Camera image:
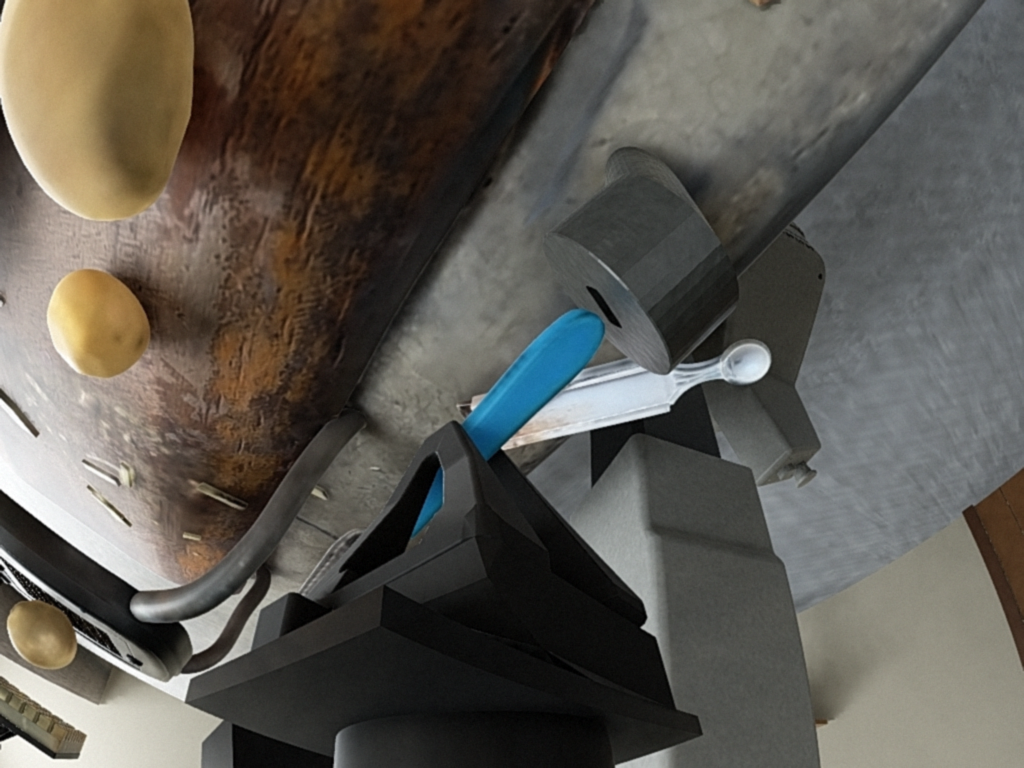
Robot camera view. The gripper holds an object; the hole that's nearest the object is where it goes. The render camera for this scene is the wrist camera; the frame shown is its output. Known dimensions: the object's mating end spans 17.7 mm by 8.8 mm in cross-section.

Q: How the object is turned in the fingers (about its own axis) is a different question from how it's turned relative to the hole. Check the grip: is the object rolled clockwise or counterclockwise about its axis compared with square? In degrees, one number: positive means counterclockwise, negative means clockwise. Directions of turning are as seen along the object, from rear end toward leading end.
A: 2
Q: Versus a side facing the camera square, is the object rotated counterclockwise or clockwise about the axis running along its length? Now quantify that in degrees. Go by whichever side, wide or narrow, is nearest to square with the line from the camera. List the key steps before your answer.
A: Across its leading end, its midline runs from (588, 306) to (603, 324)
Square to the camera, that would run from (586, 306) to (605, 324)
So it's rolled about 28° clockwise
Answer: clockwise, 28°
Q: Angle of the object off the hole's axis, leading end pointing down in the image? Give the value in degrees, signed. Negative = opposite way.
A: -5
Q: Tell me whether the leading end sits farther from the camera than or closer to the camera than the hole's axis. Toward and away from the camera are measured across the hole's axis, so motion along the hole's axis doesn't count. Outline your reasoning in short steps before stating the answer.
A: Leading end at (596, 315), hole at (604, 307)
Gap along the axis ≈ 5.0 mm
Pushed straight in, it lands at (606, 305)
Its miss has a component of 2.8 px closer to the camera
Scale that way ≈ 0.76 px/mm
Offset = 2.8 / 0.76 = 3.7 mm
Answer: closer
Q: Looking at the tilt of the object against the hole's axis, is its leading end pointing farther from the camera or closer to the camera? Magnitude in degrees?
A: 0°
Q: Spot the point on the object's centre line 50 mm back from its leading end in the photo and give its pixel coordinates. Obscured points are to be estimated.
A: (493, 424)
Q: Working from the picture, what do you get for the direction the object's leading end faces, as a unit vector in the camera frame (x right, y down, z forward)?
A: [0.69, -0.73, 0.02]
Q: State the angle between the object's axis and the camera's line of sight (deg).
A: 77°
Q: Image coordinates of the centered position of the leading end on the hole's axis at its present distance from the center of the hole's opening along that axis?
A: (593, 316)
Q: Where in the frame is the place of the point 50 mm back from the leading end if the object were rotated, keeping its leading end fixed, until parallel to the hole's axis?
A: (484, 415)
